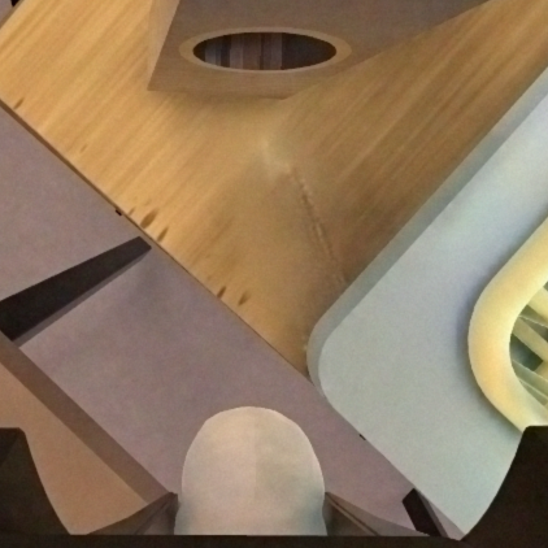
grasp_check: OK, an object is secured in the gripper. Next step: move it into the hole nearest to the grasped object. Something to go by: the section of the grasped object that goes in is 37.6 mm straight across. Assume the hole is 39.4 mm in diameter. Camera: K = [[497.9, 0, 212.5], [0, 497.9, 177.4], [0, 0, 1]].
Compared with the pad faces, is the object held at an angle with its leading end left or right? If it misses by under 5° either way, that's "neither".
neither
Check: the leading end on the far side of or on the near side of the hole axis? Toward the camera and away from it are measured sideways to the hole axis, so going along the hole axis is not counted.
near side
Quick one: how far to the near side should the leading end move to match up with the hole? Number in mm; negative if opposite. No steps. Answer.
-3.5
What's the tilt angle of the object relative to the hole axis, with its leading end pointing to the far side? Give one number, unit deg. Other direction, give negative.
-1
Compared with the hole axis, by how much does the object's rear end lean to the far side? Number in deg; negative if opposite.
1
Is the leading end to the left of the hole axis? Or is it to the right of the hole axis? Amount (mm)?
right, 0.5 mm
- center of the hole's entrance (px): [263, 53]
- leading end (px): [254, 413]
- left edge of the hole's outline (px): [192, 53]
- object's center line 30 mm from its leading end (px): [251, 525]
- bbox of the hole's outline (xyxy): [192, 31, 336, 70]
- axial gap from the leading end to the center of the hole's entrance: 97.5 mm
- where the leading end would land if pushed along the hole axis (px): [265, 50]
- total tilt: 1°
